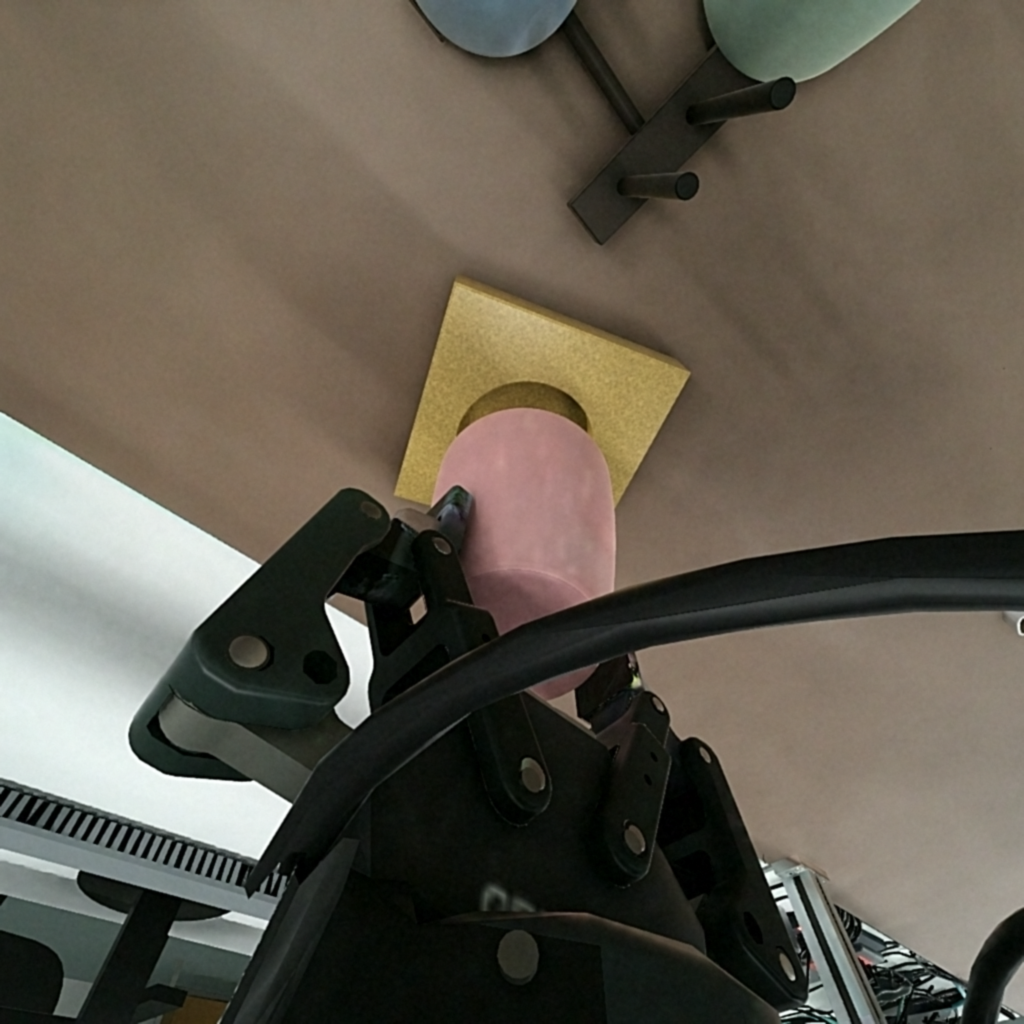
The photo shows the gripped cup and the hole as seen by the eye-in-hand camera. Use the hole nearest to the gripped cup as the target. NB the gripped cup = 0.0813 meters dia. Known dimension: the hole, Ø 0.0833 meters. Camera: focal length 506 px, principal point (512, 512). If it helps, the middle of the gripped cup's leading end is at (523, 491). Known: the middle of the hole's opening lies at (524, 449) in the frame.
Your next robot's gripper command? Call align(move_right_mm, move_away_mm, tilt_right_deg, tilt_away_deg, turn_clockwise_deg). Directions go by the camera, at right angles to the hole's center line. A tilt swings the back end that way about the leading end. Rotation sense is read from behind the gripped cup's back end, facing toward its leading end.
align(3.1, 11.2, 4, 6, 0)

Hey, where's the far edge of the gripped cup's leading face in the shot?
(532, 562)

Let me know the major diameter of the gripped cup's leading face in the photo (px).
172

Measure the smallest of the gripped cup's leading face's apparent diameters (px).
155

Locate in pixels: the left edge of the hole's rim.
(455, 458)

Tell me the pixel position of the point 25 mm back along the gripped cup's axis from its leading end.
(522, 515)

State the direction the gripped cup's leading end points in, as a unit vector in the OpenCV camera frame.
[0.04, -0.46, 0.89]

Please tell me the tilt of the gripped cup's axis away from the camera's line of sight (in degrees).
25

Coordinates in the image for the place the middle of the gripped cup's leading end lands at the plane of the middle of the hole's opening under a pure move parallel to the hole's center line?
(517, 432)
